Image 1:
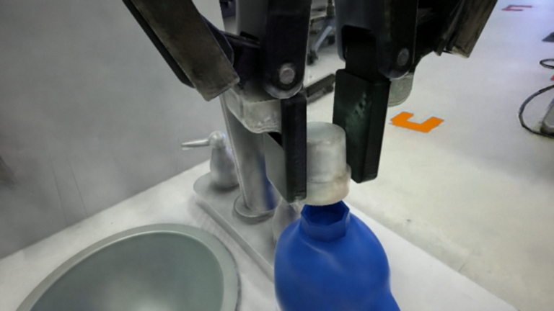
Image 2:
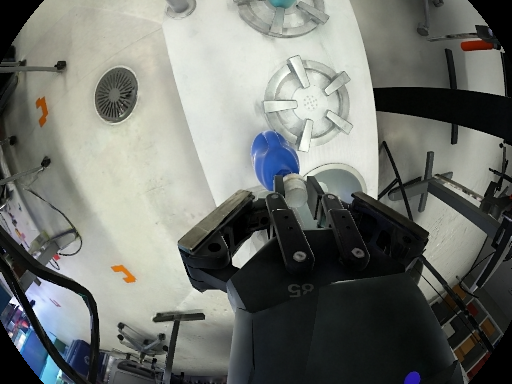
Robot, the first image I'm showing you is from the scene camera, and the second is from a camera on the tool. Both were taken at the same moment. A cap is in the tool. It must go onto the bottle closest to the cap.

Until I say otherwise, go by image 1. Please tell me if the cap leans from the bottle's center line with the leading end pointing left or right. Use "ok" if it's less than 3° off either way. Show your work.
Leading end at [316, 187]
20 mm back along its center line: [318, 140]
If it were straight, that would be at [312, 143]
The difference has a component of 5.7 px right
At about 2.85 px/mm, that's 5.7 / 2.85 = 2.0 mm
Its rear end leans asin(2.0 / 20) = 6° that way, so its leading end points left
Answer: left
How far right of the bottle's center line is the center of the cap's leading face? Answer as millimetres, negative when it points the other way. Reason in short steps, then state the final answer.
Leading end at [316, 187], bottle at [324, 210]
Gap along the axis ≈ 13.9 mm
Pushed straight on, it lands at [318, 214]
Its miss has a component of 6.1 px left
Scale that way ≈ 2.49 px/mm
Offset = 6.1 / 2.49 = 2.4 mm
Answer: -2.4
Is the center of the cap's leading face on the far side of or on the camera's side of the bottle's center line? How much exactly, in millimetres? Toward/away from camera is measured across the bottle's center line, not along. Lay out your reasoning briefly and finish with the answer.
Image 1: leading end at [316, 187], bottle at [324, 210]
Image 2: leading end at [292, 185], bottle at [286, 181]
Let g be the gap along the axis, d the offset away from image 1's camera, and s the offset to the right in image 1
s ≈ -2.5 mm
In image 1 it looks 8.9 mm out along the axis: 0.74 g + 0.67 d + 0.01 s = 8.9
In image 2 it looks 3.1 mm across the axis (right is positive): -0.86 d - 0.5 s = 3.1
Solving: g = 14.0 mm, d = -2.2 mm
Answer: 2.2 mm to the camera's side
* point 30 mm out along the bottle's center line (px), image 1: [320, 148]
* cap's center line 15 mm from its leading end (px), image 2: [295, 193]
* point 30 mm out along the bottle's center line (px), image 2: [294, 194]
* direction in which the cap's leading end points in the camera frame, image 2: [0.05, -0.46, 0.89]
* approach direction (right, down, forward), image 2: [-0.09, -0.41, 0.91]
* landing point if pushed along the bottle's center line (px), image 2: [289, 180]
